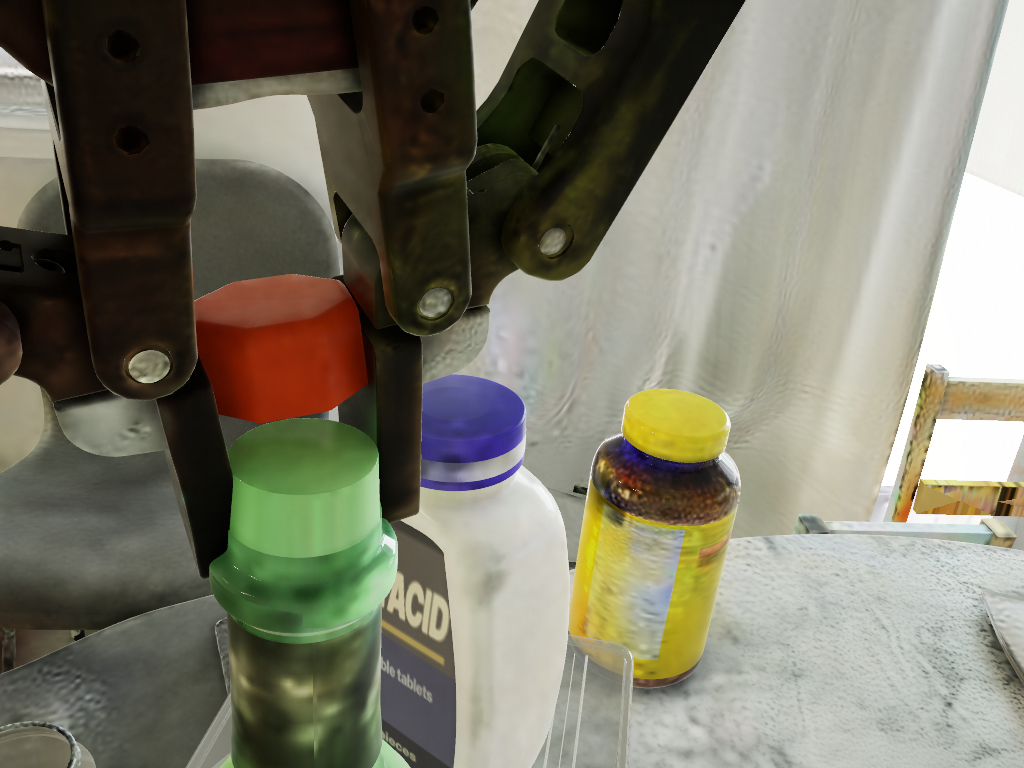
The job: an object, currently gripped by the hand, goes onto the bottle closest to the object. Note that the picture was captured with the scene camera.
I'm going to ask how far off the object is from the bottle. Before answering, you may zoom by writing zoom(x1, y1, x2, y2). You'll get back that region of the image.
zoom(150, 270, 450, 570)
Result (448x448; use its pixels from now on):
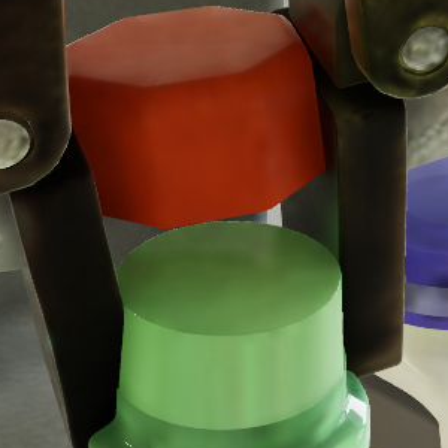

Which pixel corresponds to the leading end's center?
(201, 170)

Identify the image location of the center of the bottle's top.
(229, 273)

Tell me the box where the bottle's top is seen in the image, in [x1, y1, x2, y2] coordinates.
[113, 220, 342, 335]

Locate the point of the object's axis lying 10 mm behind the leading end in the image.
(185, 77)

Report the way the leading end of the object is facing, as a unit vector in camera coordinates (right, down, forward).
[0.04, 0.90, 0.44]

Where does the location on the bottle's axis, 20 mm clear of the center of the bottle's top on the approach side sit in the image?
(226, 87)

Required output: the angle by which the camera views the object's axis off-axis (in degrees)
66°

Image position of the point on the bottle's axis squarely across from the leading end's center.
(228, 201)

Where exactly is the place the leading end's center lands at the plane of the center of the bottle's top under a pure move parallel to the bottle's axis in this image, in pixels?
(203, 241)

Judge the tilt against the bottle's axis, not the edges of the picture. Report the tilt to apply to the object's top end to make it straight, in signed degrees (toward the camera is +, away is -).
+2°

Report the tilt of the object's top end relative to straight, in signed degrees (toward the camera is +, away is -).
-2°

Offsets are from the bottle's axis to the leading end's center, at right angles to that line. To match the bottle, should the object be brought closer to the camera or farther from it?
Closer

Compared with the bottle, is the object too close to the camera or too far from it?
Too far

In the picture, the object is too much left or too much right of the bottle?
Too much left

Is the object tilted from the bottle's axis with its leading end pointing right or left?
Right

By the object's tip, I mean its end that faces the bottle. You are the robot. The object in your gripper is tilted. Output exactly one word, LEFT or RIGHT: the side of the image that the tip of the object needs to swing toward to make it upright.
LEFT
